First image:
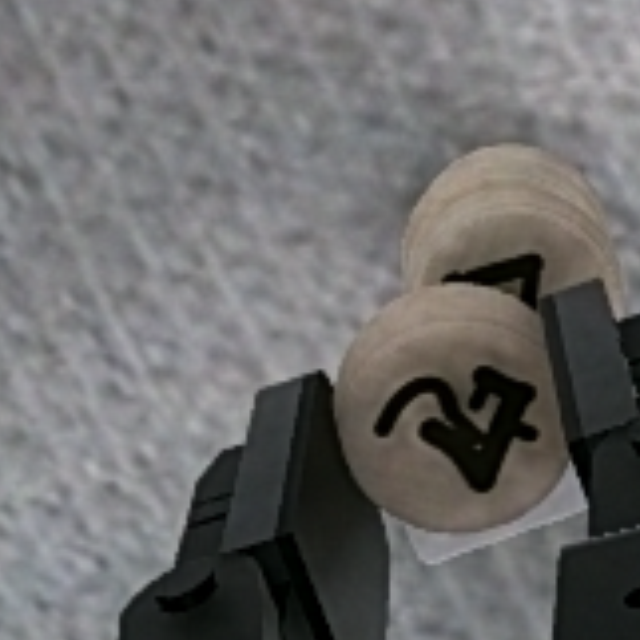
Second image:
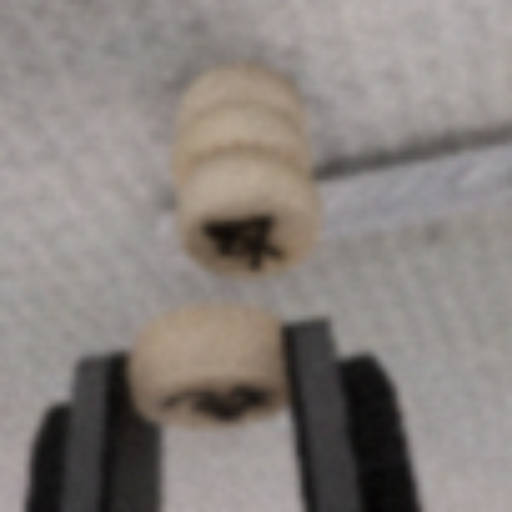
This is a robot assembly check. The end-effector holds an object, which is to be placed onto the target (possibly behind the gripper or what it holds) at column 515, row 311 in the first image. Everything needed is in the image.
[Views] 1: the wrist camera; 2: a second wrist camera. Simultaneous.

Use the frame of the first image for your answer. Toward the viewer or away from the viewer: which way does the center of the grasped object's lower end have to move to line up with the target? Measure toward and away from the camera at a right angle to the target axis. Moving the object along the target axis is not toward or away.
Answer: Toward

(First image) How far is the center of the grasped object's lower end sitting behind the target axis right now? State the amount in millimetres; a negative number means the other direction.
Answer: 2

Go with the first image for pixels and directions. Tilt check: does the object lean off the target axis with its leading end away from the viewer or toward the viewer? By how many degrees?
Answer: Toward, 7 degrees

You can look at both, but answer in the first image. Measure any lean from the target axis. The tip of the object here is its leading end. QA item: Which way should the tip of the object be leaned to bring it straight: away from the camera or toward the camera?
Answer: The tip should be leaned 7° away from the camera.

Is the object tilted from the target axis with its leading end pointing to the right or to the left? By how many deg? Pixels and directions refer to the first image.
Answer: Left, 3 degrees

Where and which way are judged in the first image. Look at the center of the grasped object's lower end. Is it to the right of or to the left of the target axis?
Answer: Left

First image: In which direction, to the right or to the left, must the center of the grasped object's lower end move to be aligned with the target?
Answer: Right

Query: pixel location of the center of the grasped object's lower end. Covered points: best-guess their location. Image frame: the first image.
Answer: [455, 382]

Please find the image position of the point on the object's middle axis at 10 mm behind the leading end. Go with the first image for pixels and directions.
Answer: [458, 429]

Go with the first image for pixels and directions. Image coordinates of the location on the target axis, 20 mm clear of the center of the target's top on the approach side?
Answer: [518, 374]

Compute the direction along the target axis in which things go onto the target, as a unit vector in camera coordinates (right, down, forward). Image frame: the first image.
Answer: [0.04, -0.14, 0.99]

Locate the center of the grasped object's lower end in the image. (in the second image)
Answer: [212, 334]

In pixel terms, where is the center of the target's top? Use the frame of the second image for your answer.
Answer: [250, 241]

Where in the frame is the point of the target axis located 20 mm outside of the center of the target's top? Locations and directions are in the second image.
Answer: [258, 349]

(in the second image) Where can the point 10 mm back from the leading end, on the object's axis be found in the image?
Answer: [215, 398]

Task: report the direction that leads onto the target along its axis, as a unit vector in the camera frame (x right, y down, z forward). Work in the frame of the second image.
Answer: [-0.04, -0.72, 0.69]

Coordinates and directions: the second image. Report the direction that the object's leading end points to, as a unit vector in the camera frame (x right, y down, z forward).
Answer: [-0.07, -0.80, 0.59]

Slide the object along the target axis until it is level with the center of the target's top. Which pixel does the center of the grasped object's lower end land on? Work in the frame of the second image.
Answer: [210, 248]

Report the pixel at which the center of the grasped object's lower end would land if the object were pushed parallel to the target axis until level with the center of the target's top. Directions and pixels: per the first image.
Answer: [457, 330]

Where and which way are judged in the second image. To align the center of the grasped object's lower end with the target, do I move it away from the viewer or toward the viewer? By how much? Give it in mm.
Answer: Toward, 1 mm

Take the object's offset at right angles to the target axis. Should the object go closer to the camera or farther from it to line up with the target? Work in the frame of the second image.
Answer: Closer

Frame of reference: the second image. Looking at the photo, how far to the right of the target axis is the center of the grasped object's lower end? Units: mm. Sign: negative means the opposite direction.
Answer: -7

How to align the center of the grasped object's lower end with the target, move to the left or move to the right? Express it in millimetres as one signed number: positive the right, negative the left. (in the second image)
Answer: 7
